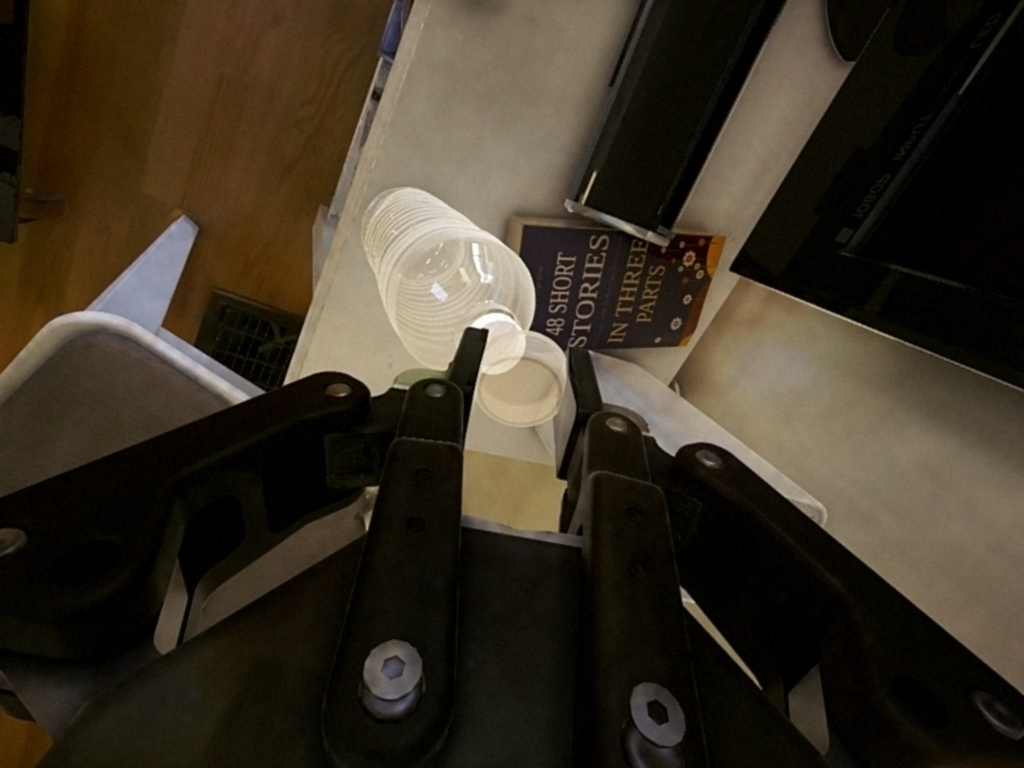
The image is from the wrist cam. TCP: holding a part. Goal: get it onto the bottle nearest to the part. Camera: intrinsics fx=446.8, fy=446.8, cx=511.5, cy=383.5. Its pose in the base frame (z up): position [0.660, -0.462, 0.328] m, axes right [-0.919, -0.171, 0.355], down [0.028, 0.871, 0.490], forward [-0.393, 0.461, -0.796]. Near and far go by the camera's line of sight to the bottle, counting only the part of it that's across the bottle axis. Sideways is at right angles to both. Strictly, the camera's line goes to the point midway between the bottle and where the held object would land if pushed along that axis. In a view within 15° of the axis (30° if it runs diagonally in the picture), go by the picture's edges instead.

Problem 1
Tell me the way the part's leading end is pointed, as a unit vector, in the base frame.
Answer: [-0.40, -0.14, -0.91]

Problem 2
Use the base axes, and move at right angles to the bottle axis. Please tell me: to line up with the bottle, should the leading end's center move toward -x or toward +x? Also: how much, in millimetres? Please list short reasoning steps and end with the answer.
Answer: Move to the right ≈ -1.6 mm, along [-0.73, -0.69, 0.00]
Move away from the viewer ≈ 6.5 mm, along [-0.69, 0.73, 0.00]
x: -1.6 × -0.73 + 6.5 × -0.69 = -3.3 mm
Answer: 3.3 mm -x

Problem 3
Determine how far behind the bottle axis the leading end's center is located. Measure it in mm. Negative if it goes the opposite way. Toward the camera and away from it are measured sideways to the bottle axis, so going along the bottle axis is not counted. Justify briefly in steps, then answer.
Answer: Leading end at x=521, y=370, bottle at x=498, y=348
Gap along the axis ≈ 28.2 mm
Pushed straight on, it lands at x=491, y=333
Its miss has a component of 15.7 px toward the viewer
Scale that way ≈ 2.4 px/mm
Offset = 15.7 / 2.4 = 6.5 mm
Answer: -6.5

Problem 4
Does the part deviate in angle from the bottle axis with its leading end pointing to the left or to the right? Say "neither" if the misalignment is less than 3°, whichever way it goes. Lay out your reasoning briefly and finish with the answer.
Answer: Leading end at x=521, y=370
10 mm back along its center line: x=519, y=389
If it were straight, that would be at x=534, y=386
The difference has a component of 13.5 px to the left
At about 3.52 px/mm, that's 13.5 / 3.52 = 3.8 mm
Its tail end leans asin(3.8 / 10) = 22° that way, so its leading end points to the right
Answer: right
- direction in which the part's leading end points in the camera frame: [0.07, -0.58, 0.81]
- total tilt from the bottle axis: 25°
